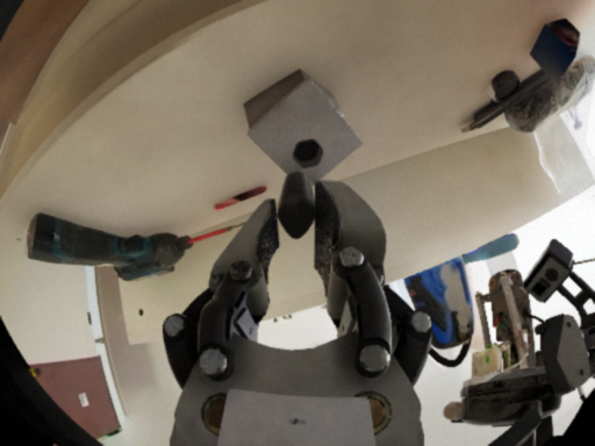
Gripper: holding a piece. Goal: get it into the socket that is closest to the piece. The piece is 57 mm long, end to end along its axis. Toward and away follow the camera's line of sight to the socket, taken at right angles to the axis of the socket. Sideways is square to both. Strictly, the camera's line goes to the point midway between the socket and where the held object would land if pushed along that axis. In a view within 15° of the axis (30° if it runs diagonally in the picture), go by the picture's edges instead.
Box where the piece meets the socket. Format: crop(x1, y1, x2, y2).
crop(220, 120, 350, 250)
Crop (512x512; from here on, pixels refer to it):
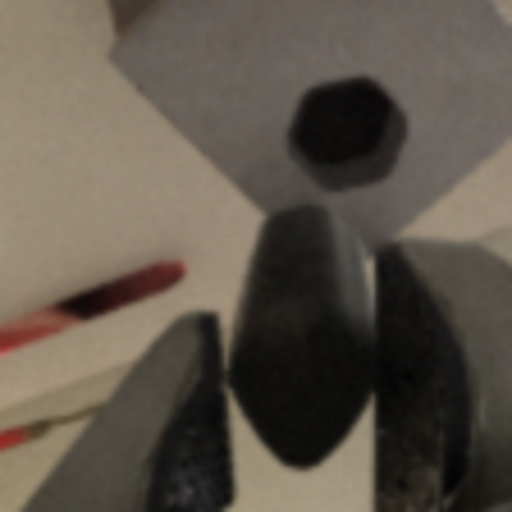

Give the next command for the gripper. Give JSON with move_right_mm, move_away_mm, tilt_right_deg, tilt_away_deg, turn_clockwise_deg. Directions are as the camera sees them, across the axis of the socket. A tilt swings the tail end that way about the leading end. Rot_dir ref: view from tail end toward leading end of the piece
{"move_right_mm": 10.7, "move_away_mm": -9.2, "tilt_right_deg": 8, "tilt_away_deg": -6, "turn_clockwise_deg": 0}

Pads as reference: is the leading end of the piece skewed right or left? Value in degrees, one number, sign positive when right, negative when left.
1

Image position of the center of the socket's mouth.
[347, 135]

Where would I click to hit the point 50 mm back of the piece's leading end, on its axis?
[302, 419]

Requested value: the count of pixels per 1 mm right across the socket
6.4

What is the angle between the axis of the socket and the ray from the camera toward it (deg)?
17°

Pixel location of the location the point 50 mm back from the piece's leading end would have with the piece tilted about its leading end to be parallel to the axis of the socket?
[346, 363]

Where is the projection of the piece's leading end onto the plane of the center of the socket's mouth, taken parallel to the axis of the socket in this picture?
[303, 210]

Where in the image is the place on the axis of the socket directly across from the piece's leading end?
[350, 141]

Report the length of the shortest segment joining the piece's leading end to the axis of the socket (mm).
14.1 mm
